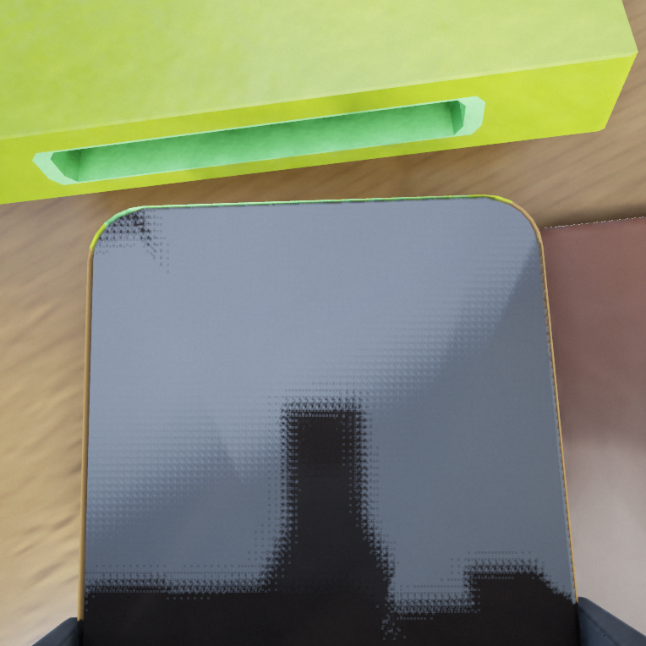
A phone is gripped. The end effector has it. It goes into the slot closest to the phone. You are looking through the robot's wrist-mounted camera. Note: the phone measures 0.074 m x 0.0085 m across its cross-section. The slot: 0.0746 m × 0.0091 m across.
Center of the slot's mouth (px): (255, 143)
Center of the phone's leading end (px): (314, 206)
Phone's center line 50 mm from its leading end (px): (325, 512)
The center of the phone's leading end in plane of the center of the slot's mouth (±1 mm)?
No
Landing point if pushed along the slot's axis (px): (310, 134)
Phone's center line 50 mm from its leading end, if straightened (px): (331, 513)
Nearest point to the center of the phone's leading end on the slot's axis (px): (256, 214)
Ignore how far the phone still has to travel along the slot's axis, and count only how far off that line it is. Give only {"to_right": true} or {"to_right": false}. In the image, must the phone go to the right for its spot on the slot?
{"to_right": false}
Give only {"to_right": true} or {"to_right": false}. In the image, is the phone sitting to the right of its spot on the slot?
{"to_right": true}
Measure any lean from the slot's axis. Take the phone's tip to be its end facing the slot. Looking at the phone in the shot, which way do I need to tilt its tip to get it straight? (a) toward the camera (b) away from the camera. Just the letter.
b
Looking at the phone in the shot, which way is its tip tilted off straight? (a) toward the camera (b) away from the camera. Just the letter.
a
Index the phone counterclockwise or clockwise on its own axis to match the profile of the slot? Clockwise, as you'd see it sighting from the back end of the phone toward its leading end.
Counterclockwise
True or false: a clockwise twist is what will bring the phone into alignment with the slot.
False
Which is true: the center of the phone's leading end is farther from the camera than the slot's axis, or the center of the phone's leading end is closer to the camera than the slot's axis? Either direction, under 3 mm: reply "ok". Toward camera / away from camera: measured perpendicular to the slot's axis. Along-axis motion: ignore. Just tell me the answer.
ok
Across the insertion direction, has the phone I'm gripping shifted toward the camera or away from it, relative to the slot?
It has shifted toward the camera.
